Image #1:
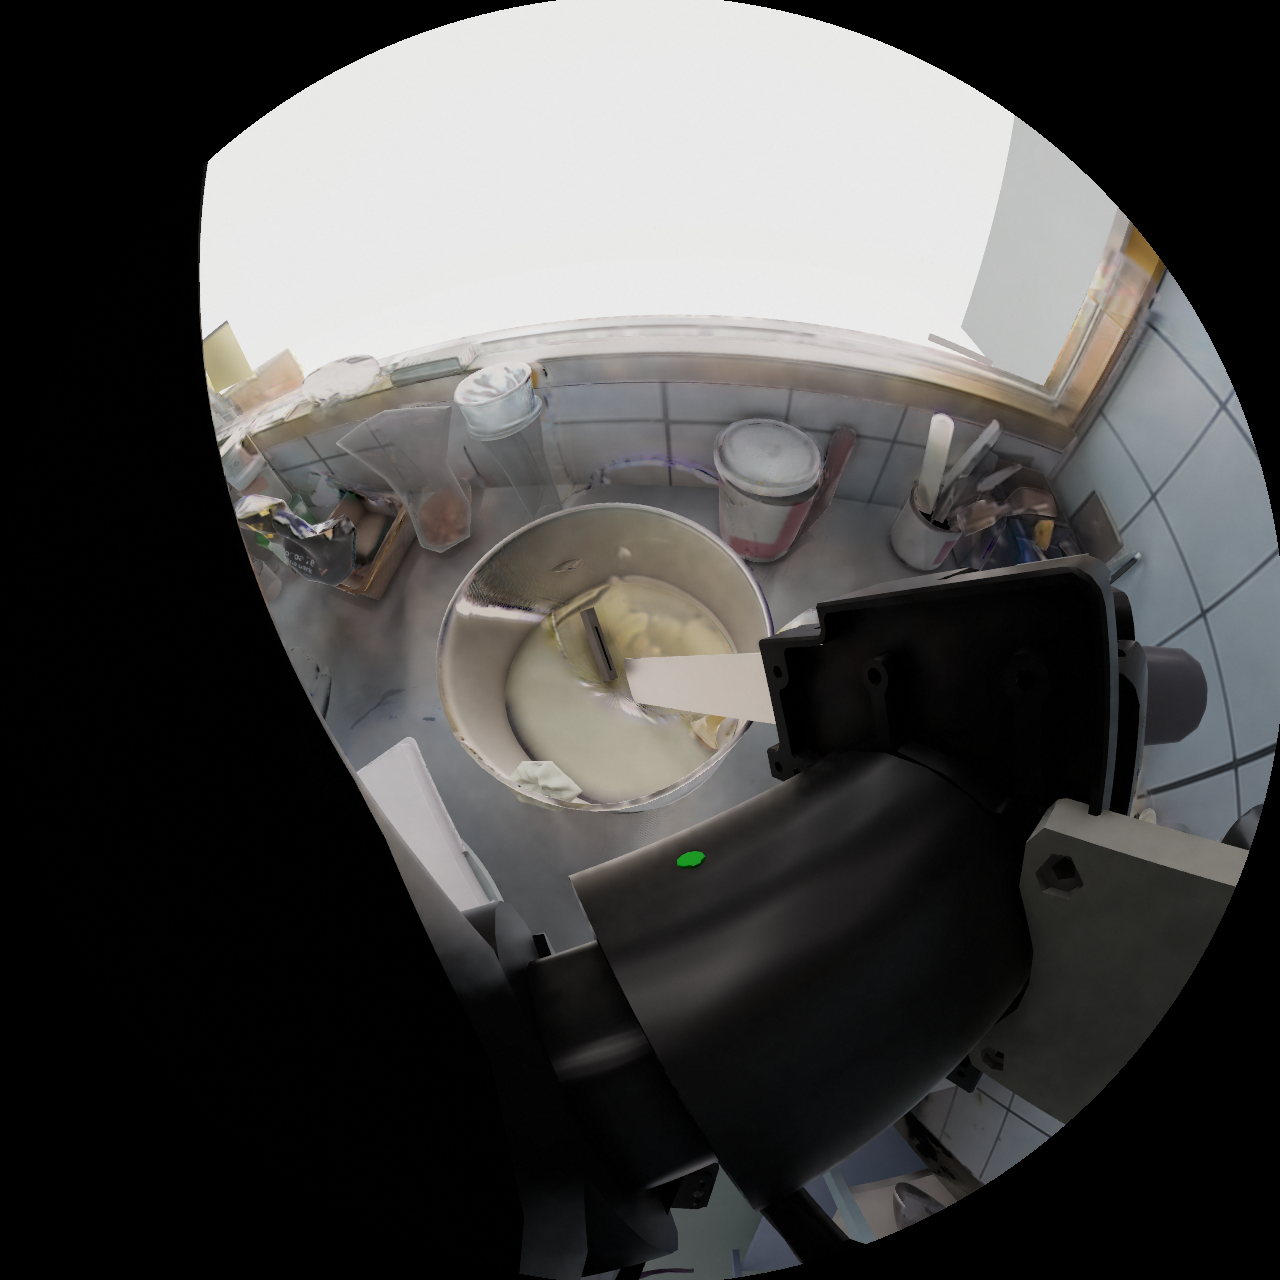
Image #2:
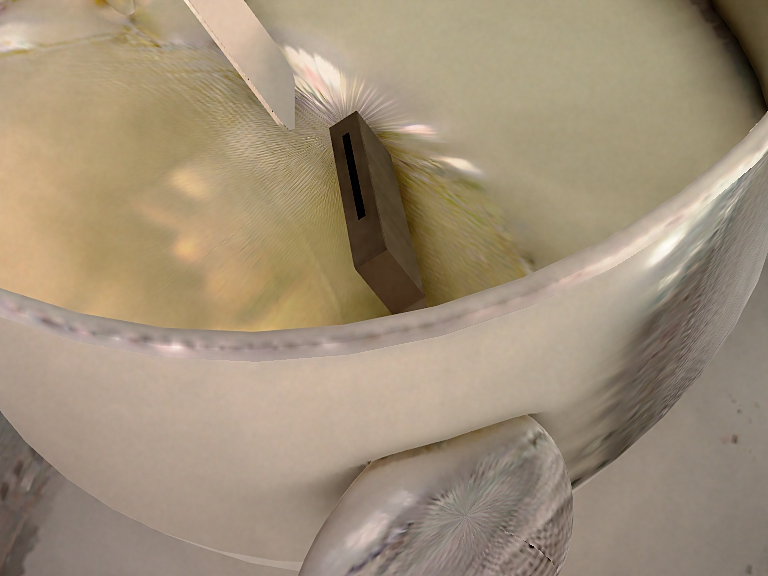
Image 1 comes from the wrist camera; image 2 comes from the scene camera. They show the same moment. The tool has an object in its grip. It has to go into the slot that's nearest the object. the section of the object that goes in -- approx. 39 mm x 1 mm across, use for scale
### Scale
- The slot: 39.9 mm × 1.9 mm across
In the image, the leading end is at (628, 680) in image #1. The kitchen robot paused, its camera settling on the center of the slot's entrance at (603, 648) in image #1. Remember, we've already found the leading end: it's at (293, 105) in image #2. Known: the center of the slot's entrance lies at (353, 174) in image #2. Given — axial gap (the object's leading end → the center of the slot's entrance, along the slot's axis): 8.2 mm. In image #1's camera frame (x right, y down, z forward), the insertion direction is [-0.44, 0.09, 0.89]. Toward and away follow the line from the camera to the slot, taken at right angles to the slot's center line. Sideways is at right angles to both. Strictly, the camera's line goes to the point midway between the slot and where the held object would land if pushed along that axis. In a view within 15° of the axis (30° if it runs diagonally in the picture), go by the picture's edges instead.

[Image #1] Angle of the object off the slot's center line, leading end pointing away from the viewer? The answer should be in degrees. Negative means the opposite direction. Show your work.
Leading end at (628, 680)
50 mm back along its center line: (655, 682)
If it were straight, that would be at (655, 679)
The difference has a component of 0.6 px toward the viewer
At about 1.17 px/mm, that's 0.6 / 1.17 = 0.5 mm
Its back end leans asin(0.5 / 50) = 1° that way, so its leading end points away from the viewer
Answer: 1
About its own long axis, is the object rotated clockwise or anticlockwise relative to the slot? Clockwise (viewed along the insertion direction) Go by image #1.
clockwise
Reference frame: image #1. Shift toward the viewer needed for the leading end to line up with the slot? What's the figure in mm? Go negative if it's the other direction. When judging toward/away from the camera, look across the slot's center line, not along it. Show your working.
Image #1: leading end at (628, 680), slot at (603, 648)
Image #2: leading end at (293, 105), slot at (353, 174)
Let g be the gap along the axis, d the offset away from image #1's camera, and s the offset downward in image #1
s ≈ 29.5 mm
In image #1 it looks 15.1 mm out along the axis: 0.37 g + 0.92 d - 0.1 s = 15.1
In image #2 it looks 22.4 mm out along the axis: 0.89 g + 0.2 d + 0.4 s = 22.4
Solving: g = 8.2 mm, d = 16.3 mm
Answer: 16.3
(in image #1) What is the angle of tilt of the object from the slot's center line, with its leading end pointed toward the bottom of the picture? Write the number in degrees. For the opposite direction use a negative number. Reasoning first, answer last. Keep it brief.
Leading end at (628, 680)
50 mm back along its center line: (655, 682)
If it were straight, that would be at (655, 679)
The difference has a component of 2.9 px toward the bottom of the picture
At about 1.32 px/mm, that's 2.9 / 1.32 = 2.2 mm
Its back end leans asin(2.2 / 50) = 3° that way, so its leading end points toward the top of the picture
Answer: -3
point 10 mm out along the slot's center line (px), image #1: (607, 647)
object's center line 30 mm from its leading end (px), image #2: (223, 10)
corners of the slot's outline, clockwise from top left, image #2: (342, 136), (348, 132), (365, 215), (358, 220)
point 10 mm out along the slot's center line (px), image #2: (329, 143)
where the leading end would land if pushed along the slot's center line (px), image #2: (312, 129)
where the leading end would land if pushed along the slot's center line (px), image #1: (624, 680)
